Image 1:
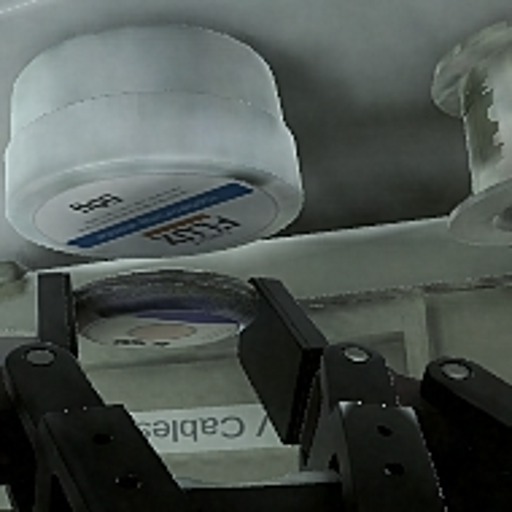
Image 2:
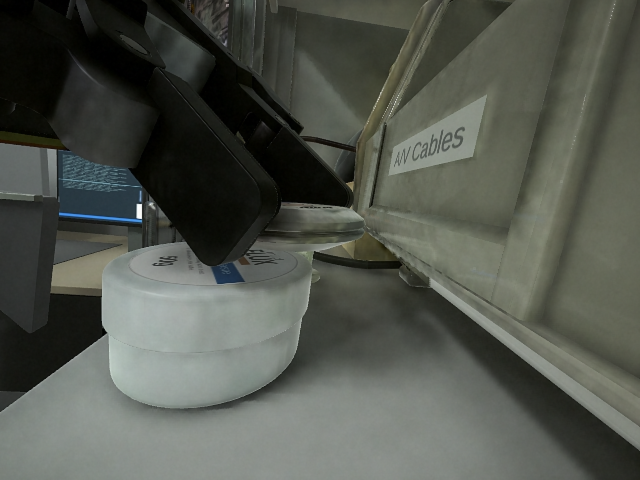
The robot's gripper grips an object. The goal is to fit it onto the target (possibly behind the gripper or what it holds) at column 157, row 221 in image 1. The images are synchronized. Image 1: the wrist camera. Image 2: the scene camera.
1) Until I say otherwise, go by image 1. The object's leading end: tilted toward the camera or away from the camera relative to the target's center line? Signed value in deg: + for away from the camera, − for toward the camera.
2
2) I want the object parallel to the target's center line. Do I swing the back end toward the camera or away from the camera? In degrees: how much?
2° away
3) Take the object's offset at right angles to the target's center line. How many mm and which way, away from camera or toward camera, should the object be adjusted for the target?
20.7 mm toward the camera.
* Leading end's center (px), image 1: (160, 285)
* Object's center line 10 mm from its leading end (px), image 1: (161, 329)
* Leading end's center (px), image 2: (288, 241)
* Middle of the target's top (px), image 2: (223, 256)
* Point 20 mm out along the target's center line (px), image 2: (226, 191)
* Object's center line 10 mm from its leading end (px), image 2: (289, 207)
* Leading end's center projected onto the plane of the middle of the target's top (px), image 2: (286, 267)
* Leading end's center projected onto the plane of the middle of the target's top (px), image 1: (158, 252)
